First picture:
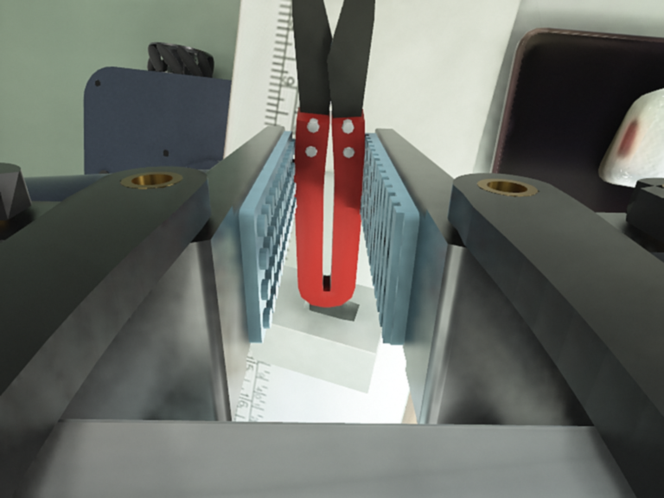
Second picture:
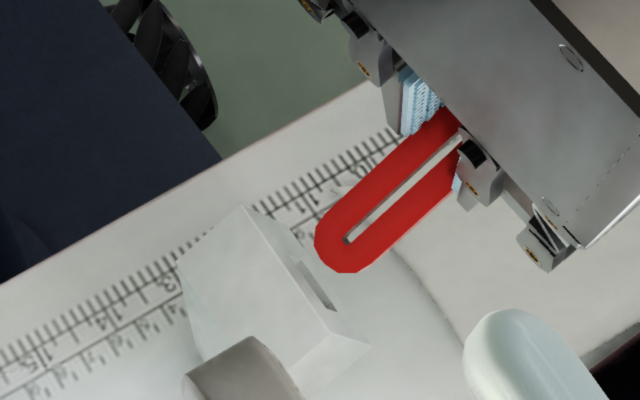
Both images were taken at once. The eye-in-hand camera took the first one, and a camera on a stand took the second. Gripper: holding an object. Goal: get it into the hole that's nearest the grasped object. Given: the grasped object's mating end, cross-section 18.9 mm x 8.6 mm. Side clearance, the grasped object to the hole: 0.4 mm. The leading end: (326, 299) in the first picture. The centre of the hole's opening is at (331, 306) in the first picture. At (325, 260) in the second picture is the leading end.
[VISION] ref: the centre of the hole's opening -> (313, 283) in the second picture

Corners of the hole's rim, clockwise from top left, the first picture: (310, 290), (360, 303), (353, 322), (301, 308)
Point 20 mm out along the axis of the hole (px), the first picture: (334, 266)
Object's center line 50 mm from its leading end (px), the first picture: (329, 174)
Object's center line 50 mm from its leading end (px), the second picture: (458, 139)
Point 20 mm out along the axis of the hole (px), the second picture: (366, 238)
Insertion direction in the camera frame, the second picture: [-0.74, 0.64, 0.19]
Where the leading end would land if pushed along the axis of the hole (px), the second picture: (305, 278)
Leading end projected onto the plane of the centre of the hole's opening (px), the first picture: (325, 313)
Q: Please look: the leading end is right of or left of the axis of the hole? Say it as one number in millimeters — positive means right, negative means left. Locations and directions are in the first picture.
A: -2.0
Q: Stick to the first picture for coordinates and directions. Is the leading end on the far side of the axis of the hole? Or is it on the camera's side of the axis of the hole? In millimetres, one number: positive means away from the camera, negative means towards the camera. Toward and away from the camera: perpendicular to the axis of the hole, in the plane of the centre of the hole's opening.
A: -3.7
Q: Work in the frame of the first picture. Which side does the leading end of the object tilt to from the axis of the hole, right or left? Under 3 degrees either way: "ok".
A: ok
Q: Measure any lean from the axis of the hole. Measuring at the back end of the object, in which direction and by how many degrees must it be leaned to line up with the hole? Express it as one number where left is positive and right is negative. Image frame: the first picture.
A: -2°
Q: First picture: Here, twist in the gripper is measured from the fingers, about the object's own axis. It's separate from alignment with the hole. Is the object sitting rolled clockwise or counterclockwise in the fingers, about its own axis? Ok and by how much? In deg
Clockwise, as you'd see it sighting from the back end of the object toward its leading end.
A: 0 degrees
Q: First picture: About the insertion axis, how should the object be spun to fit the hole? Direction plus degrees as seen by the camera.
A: CW 17°
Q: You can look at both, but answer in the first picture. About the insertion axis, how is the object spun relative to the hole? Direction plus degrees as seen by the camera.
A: CCW 17°
